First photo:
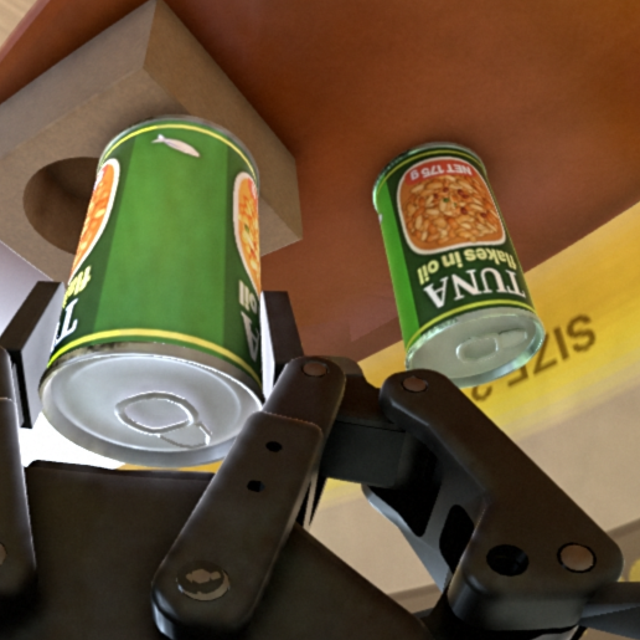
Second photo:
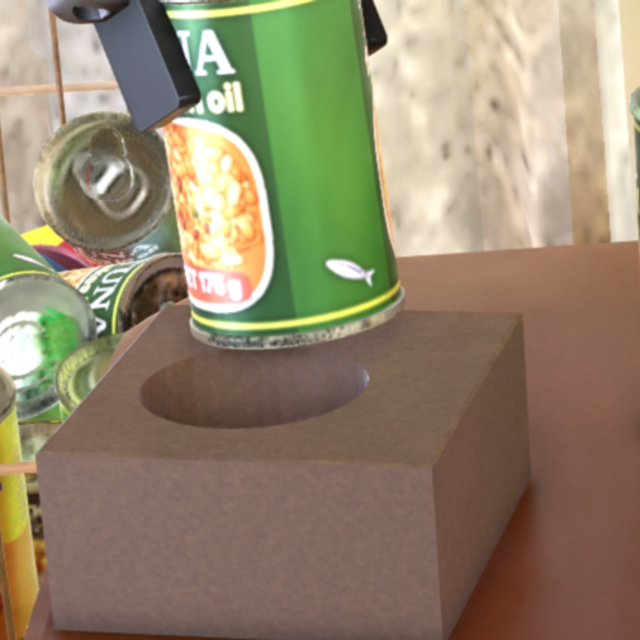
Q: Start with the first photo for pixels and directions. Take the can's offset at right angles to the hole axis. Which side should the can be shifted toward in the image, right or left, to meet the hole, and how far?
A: Left, 26.4 mm

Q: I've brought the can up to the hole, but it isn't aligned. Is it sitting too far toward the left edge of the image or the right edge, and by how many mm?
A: The right edge, 26.4 mm

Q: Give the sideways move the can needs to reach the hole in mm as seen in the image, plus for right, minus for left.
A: -26.4 mm

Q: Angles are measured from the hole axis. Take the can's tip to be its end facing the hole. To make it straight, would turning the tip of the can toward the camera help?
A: Yes

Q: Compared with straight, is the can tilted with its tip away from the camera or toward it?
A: It's tilted with its tip away from the camera.

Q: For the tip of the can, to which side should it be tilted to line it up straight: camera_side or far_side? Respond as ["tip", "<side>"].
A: ["tip", "camera_side"]

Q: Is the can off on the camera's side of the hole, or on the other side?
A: the camera's side

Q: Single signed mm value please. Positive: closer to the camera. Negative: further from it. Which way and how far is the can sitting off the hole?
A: 25.7

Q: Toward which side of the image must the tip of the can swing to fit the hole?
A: Left

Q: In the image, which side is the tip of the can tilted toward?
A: Right
